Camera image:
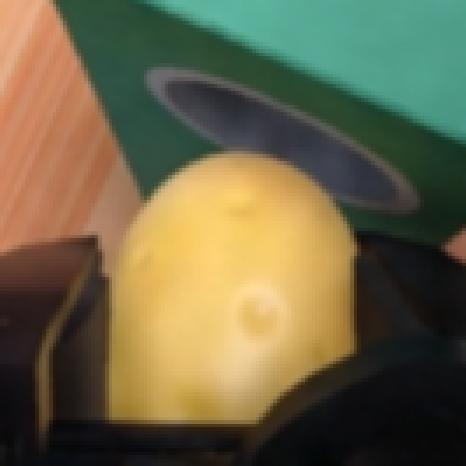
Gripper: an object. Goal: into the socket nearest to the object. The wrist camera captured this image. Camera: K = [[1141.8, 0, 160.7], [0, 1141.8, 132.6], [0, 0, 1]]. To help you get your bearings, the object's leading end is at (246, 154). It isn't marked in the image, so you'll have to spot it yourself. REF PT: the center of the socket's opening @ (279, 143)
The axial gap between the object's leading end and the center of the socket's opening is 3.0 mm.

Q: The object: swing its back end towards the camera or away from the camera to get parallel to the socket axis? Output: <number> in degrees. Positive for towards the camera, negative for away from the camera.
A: -2
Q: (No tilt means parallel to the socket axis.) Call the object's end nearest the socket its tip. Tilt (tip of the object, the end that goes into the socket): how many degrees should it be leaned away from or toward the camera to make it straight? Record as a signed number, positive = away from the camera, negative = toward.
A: -2°
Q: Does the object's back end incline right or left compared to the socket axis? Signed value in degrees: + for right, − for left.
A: 22
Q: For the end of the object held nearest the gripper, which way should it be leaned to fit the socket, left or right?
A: left
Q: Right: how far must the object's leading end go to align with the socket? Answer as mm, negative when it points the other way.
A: 3
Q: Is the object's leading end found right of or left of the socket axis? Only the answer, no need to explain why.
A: left
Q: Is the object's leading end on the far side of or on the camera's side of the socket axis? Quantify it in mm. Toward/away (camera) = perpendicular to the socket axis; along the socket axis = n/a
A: 1 mm to the far side
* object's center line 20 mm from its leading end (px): (236, 315)
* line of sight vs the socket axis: 77 degrees
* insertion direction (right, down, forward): [0.44, -0.88, 0.19]
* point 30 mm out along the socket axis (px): (173, 363)
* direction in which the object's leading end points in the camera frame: [0.08, -0.97, 0.24]
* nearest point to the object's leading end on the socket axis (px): (269, 164)
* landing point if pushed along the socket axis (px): (256, 133)
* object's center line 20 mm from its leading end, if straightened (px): (175, 299)
